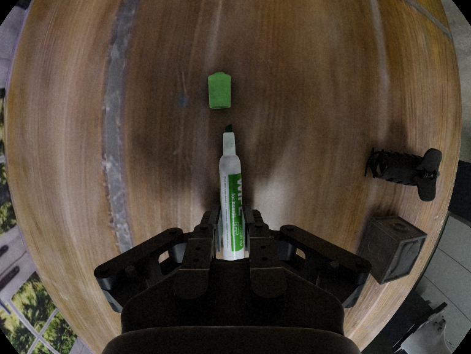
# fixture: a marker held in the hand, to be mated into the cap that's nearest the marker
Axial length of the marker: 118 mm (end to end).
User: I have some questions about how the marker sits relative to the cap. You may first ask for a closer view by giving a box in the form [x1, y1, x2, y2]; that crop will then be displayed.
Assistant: [170, 90, 270, 190]
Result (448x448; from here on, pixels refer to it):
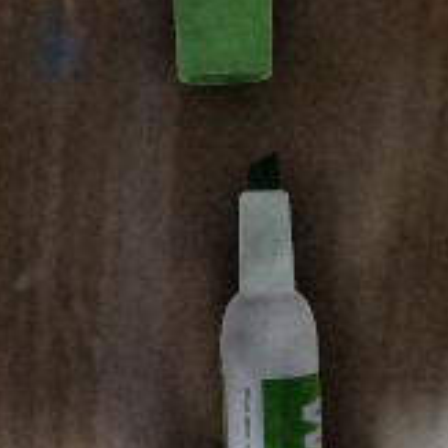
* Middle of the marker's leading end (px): [267, 151]
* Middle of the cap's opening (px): [225, 78]
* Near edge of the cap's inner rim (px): [224, 72]
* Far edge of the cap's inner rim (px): [226, 83]
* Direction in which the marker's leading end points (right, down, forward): [-0.03, -0.98, -0.20]
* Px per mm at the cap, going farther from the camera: 0.8
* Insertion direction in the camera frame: [-0.03, -0.97, -0.23]
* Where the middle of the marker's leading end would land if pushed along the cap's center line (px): [265, 74]

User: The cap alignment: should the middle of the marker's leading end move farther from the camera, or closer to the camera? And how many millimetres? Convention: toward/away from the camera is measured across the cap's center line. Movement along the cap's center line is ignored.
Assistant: Hard to tell from this view: somewhere between 7.0 mm closer and 8.0 mm farther. I'd look again from closer, or from another side.

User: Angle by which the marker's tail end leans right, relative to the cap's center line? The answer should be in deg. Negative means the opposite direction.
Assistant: 0

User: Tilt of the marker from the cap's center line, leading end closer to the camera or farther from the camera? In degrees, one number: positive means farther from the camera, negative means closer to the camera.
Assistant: +2
